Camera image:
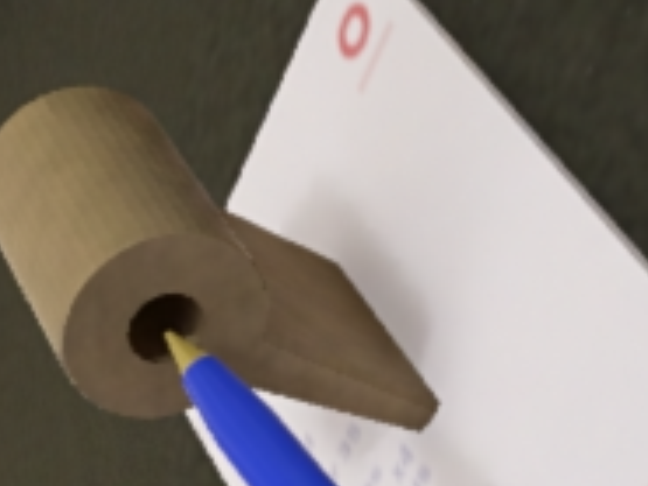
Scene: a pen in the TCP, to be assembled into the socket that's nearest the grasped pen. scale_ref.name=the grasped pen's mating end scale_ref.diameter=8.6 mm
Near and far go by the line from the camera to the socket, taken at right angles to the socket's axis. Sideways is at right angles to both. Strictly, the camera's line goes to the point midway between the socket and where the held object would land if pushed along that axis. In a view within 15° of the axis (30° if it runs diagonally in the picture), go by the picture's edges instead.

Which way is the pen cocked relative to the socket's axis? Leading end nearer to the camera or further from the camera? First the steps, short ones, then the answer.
Leading end at x=168, y=333
30 mm back along its center line: x=271, y=463
If it were straight, that would be at x=245, y=462
The difference has a component of 14.9 px further from the camera
At about 5.94 px/mm, that's 14.9 / 5.94 = 2.5 mm
Its tail end leans asin(2.5 / 30) = 5° that way, so its leading end points nearer to the camera
Final answer: nearer
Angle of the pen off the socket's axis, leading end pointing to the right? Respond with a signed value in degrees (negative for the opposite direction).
-5
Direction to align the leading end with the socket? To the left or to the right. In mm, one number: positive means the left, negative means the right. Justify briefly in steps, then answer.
Leading end at x=168, y=333, socket at x=166, y=328
Gap along the axis ≈ 0.8 mm
Pushed straight in, it lands at x=166, y=330
Its miss has a component of 1.3 px to the left
Scale that way ≈ 7.42 px/mm
Offset = 1.3 / 7.42 = 0.2 mm
Final answer: -0.2
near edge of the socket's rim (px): x=149, y=299
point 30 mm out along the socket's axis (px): x=244, y=457
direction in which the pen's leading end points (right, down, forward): [-0.49, -0.64, 0.59]
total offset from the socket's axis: 0.3 mm
